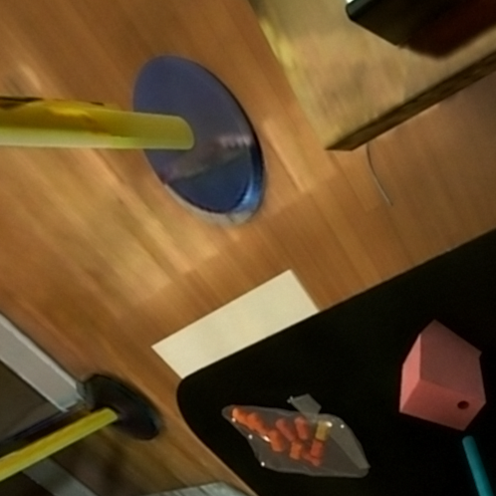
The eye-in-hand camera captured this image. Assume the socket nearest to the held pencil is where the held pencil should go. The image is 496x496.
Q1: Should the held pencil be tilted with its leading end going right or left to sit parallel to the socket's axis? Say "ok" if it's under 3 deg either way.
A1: right
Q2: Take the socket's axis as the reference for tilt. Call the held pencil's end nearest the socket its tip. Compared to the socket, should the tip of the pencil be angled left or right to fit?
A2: Right.
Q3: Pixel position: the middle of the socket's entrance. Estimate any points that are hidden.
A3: [463, 405]
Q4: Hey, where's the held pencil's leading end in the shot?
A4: [468, 439]
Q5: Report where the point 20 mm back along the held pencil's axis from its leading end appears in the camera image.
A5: [476, 464]
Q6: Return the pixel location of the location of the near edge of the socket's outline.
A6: [462, 400]
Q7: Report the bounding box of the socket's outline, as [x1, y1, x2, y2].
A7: [457, 400, 469, 409]
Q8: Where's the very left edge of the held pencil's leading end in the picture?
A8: [462, 440]
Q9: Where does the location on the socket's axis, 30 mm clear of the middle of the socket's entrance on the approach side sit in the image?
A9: [466, 438]
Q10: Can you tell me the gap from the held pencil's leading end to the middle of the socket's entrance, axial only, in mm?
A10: 30 mm
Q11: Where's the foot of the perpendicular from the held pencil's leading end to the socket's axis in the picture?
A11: [466, 437]
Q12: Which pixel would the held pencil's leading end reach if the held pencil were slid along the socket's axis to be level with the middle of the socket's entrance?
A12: [464, 406]
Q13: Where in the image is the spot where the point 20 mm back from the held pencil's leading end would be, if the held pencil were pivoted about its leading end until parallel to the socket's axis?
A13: [470, 464]
